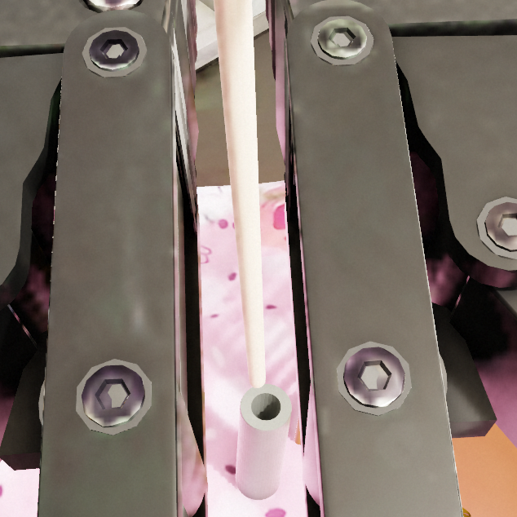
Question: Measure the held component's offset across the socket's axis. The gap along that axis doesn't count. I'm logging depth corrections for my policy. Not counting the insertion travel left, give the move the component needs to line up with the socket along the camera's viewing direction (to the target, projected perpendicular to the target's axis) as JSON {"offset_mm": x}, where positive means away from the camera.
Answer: {"offset_mm": 3}
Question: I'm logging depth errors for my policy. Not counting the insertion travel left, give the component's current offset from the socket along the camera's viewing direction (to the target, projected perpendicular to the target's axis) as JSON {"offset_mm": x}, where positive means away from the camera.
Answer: {"offset_mm": -3}
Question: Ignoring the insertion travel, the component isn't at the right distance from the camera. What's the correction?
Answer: Move it farther from the camera.
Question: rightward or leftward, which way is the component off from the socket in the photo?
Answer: leftward
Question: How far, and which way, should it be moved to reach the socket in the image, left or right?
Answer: 3 mm right
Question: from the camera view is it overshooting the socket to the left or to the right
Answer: to the left
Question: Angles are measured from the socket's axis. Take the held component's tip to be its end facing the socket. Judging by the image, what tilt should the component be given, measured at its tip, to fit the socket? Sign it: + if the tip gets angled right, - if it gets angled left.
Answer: -4.4°
